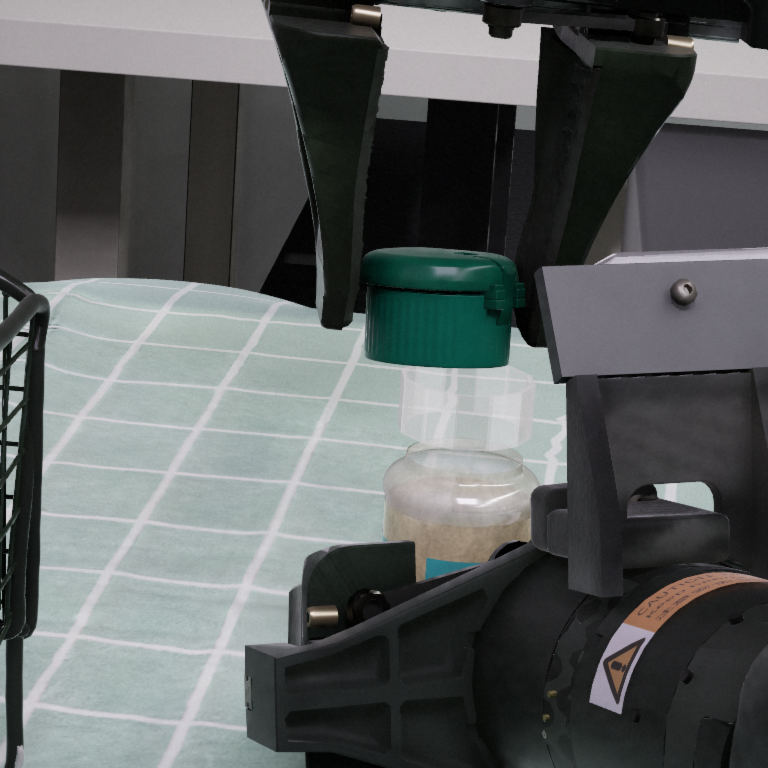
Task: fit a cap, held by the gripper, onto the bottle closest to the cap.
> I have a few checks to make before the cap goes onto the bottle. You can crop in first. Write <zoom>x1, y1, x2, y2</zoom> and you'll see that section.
<zoom>230, 100, 620, 490</zoom>
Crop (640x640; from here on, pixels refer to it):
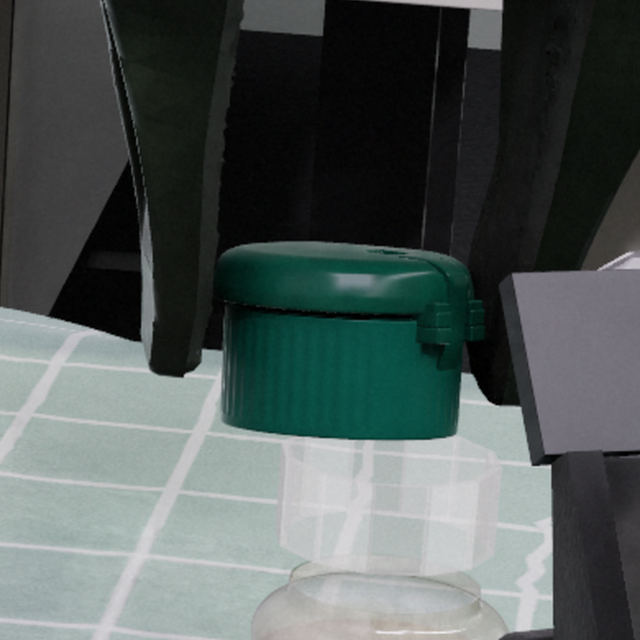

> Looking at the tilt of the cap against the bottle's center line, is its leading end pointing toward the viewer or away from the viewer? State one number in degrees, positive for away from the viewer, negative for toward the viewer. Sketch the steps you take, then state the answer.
If it were straight, the cap would be seen about 74° from end-on
It's seen about 84° from end-on
Its tail end leans 84 - 74 = 10° away from the viewer, so its leading end points toward the viewer
=> -10

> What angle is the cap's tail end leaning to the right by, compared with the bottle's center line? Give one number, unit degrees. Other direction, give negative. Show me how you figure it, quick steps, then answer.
Leading end at (338, 428)
20 mm back along its center line: (345, 285)
If it were straight, that would be at (348, 289)
The difference has a component of 3.7 px to the left
At about 7.2 px/mm, that's 3.7 / 7.2 = 0.5 mm
Its tail end leans asin(0.5 / 20) = 1° that way, so its leading end points to the right
=> -1

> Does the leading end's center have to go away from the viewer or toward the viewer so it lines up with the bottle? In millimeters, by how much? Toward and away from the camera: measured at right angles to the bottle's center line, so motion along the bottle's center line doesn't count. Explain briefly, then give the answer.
Leading end at (338, 428), bottle at (390, 455)
Gap along the axis ≈ 4.4 mm
Pushed straight on, it lands at (336, 458)
Its miss has a component of 7.4 px toward the viewer
Scale that way ≈ 1.99 px/mm
Offset = 7.4 / 1.99 = 3.7 mm
=> Away, 3.7 mm

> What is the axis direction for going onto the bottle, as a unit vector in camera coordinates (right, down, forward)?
[-0.07, 0.96, 0.28]

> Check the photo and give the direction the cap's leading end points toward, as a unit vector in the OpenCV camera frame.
[-0.05, 0.99, 0.11]

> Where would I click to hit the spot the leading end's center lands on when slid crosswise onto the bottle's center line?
(393, 425)
